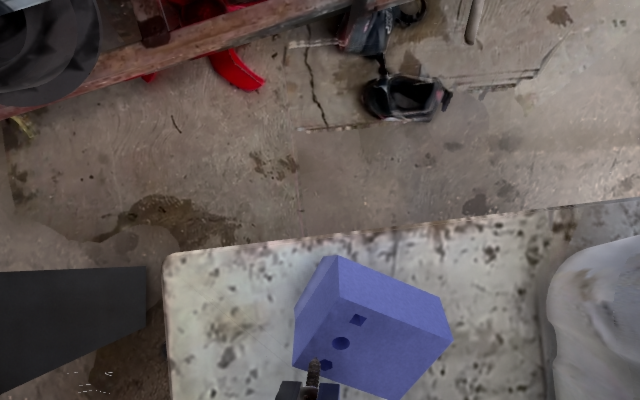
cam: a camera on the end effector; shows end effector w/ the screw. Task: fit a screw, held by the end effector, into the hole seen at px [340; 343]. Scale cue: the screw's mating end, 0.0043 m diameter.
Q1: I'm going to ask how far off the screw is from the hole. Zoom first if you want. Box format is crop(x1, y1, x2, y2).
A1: crop(260, 280, 380, 400)
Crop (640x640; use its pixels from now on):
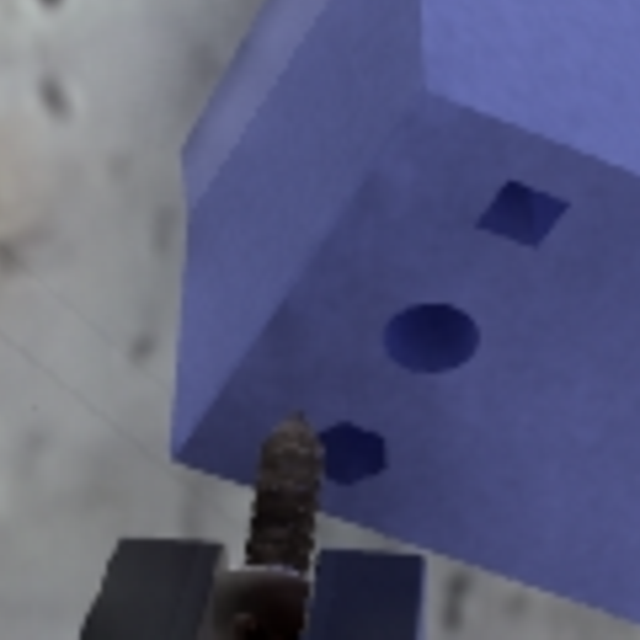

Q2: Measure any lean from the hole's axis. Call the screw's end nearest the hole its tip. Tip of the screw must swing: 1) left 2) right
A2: 1

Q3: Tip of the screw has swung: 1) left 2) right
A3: 2

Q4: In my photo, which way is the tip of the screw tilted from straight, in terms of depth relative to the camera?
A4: Toward the camera

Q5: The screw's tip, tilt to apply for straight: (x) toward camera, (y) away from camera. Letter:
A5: y

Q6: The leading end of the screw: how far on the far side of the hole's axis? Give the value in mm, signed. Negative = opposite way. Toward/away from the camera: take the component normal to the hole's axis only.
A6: 3.7

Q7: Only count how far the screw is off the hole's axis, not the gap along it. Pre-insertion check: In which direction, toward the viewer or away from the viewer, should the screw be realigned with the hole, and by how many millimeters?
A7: Toward the viewer, 3.7 mm

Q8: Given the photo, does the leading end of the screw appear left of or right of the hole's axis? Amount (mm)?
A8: left, 8.9 mm

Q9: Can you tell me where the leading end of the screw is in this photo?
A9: (297, 415)

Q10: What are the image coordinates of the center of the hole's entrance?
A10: (431, 338)

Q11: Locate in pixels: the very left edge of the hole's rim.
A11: (381, 338)

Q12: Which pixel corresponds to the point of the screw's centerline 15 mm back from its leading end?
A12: (266, 623)

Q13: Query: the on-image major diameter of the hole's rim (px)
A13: 97 px

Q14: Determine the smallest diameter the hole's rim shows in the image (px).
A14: 69 px

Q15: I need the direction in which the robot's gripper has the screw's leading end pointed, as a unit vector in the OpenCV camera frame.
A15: [0.12, -0.55, 0.83]

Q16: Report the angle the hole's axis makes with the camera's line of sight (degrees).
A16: 47°

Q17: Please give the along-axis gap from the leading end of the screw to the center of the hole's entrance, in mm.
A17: 3.1 mm

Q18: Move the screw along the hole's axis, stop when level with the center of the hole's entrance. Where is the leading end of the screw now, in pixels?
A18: (297, 378)

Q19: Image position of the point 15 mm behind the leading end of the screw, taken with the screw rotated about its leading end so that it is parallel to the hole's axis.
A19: (292, 612)
